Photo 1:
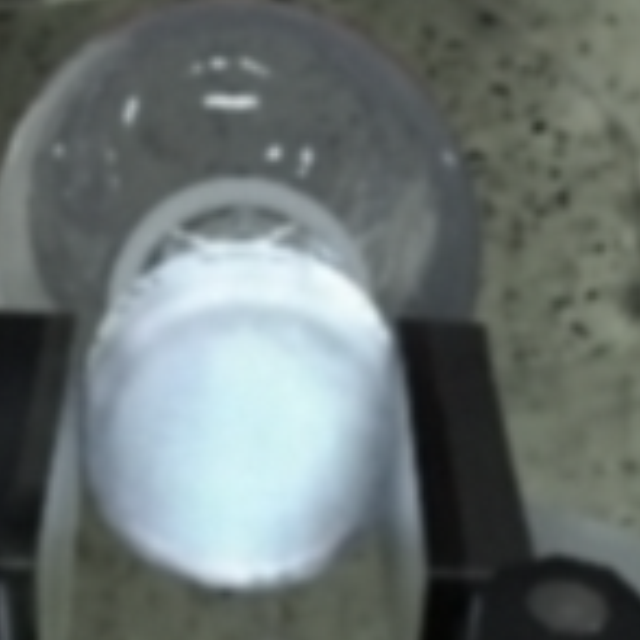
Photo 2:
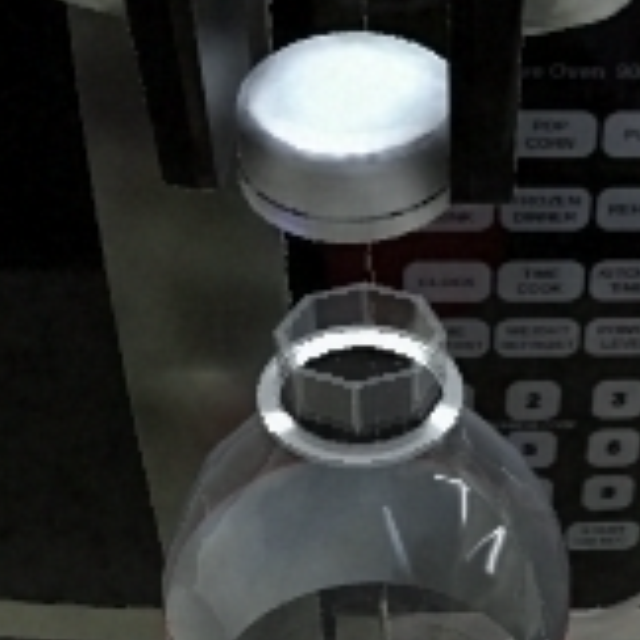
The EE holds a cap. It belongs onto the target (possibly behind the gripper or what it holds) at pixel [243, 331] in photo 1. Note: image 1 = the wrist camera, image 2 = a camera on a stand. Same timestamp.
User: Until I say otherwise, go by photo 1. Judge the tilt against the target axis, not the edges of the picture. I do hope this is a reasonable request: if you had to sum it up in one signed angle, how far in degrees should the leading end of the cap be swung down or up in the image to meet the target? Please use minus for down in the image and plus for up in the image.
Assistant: -8°
